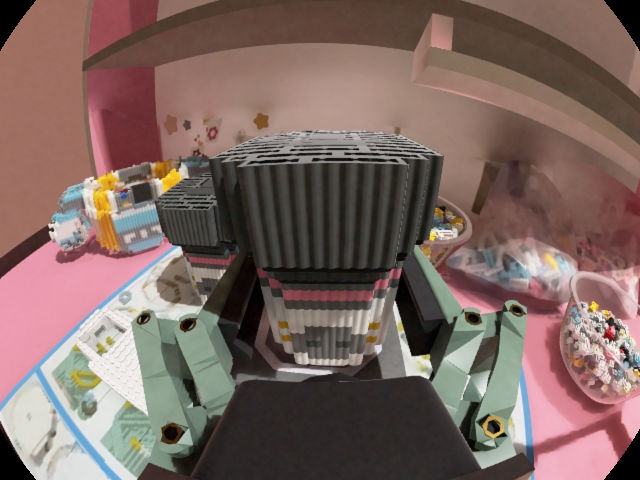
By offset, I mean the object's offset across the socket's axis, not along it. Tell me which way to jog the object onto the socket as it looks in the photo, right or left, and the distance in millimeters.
Left, 8 millimeters
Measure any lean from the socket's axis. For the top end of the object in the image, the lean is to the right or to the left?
left
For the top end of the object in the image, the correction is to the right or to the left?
right
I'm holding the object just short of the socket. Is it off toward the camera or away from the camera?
It's off toward the camera.
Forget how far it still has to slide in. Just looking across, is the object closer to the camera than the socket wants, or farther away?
closer
